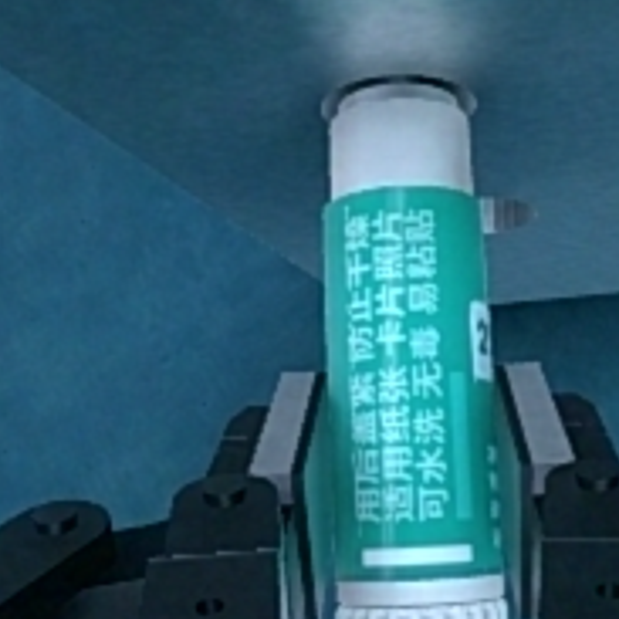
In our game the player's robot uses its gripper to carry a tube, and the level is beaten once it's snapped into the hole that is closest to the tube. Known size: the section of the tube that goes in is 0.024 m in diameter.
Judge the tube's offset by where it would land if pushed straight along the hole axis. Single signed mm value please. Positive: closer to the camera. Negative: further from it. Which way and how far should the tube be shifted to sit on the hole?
-4.0

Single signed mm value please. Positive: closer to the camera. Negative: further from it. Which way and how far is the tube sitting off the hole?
4.0

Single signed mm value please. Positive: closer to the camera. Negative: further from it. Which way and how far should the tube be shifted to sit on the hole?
-4.0
